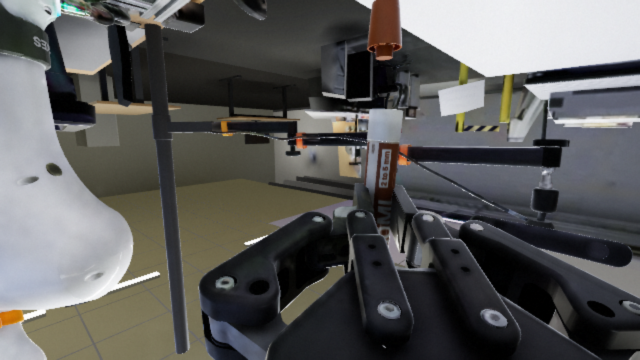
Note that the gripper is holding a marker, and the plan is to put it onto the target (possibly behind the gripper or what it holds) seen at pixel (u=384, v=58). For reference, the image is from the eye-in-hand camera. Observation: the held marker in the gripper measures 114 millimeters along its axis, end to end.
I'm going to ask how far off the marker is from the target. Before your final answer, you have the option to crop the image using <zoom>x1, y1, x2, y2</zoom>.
<zoom>260, 0, 450, 190</zoom>
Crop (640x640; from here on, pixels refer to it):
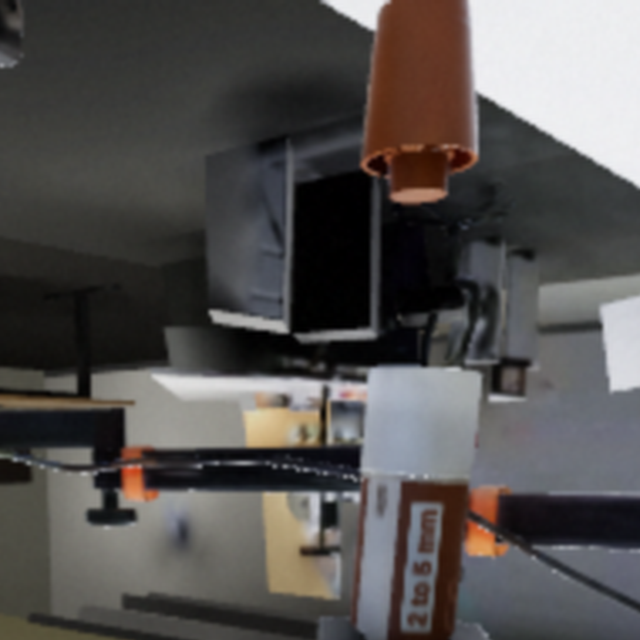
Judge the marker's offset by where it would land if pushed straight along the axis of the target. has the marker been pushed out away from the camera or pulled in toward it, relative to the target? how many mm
pulled in toward the camera, 7.5 mm
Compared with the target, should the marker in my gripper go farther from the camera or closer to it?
It should go farther from the camera.
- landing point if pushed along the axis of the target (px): [430, 183]
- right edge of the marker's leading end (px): [482, 372]
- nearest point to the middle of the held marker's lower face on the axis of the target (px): [413, 373]
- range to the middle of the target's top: 17.8 cm
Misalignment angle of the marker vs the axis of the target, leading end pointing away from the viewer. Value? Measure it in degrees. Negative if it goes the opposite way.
-1
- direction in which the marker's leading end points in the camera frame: [0.05, -0.98, -0.19]
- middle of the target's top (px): [418, 196]
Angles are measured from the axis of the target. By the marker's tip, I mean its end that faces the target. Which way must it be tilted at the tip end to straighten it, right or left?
left
